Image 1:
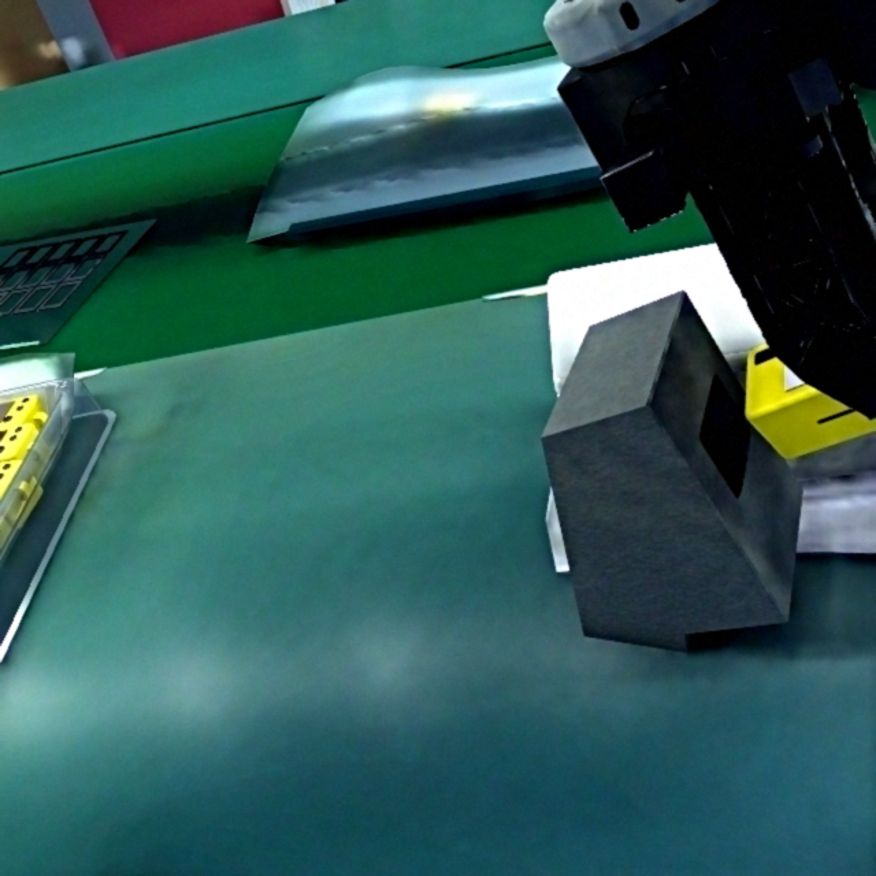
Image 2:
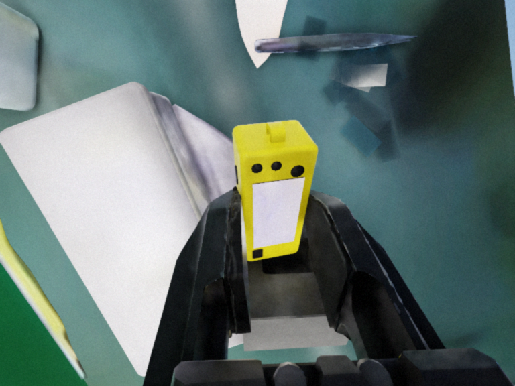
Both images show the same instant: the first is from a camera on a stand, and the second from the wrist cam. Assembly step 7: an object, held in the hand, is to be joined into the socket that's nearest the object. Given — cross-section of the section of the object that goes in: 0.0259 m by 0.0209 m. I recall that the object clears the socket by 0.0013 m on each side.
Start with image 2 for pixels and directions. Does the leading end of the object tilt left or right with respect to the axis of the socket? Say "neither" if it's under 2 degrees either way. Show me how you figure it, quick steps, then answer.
Leading end at (267, 241)
50 mm back along its center line: (271, 160)
If it were straight, that would be at (271, 152)
The difference has a component of 1.9 px right
At about 2.65 px/mm, that's 1.9 / 2.65 = 0.7 mm
Its tail end leans asin(0.7 / 50) = 1° that way, so its leading end points left
Answer: neither
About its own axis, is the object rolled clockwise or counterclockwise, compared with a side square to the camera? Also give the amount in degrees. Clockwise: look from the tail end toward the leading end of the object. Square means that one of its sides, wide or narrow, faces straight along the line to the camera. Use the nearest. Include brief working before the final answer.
Across its leading end, its midline runs from (243, 246) to (291, 237)
Square to the camera, that would run from (243, 240) to (292, 243)
So it's rolled about 16° counterclockwise
Answer: 16 degrees counterclockwise
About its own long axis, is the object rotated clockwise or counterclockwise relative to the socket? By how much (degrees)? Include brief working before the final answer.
Across its leading end, its midline runs from (243, 246) to (291, 237)
Matched to the socket, that would run from (242, 242) to (292, 240)
So it's rolled about 9° counterclockwise
Answer: 9 degrees counterclockwise
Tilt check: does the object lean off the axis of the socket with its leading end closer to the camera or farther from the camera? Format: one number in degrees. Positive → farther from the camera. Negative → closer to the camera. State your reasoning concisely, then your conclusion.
If it were straight, the object would be seen about 42° from end-on
It's seen about 36° from end-on
Its tail end leans 42 - 36 = 6° closer to the camera, so its leading end points farther from the camera
Answer: 6
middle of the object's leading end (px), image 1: (764, 406)
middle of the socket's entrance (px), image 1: (726, 435)
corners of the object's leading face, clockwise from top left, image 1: (745, 351), (784, 394), (784, 463), (742, 418)
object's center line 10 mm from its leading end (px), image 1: (799, 392)
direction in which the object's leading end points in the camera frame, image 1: [-0.67, 0.33, 0.67]
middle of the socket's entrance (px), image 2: (288, 254)
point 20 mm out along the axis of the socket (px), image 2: (291, 226)
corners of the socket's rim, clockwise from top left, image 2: (259, 238), (309, 236), (320, 272), (262, 274)
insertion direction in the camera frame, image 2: [0.00, 0.81, 0.59]
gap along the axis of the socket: 8.4 mm
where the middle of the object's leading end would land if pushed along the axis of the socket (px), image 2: (267, 252)
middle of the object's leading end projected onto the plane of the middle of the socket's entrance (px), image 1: (735, 414)
